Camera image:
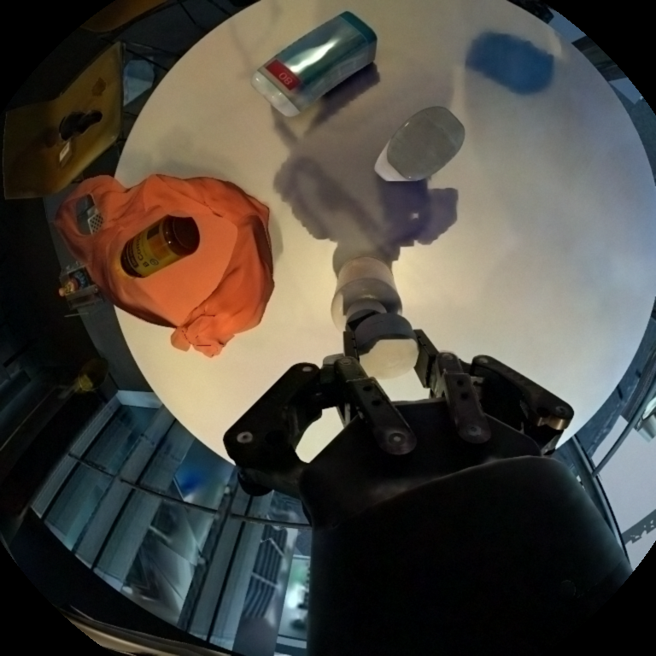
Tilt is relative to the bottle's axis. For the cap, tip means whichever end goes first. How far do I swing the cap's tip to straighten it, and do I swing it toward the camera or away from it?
10°, away from the camera
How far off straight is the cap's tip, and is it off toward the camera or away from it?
10°, toward the camera
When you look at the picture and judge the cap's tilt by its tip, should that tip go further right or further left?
The tip should go further right.
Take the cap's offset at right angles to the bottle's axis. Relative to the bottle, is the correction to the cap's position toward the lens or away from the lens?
Away from the lens
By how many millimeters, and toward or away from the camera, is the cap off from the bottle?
4.5 mm toward the camera.
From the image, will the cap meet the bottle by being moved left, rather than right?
Yes
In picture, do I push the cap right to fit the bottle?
No
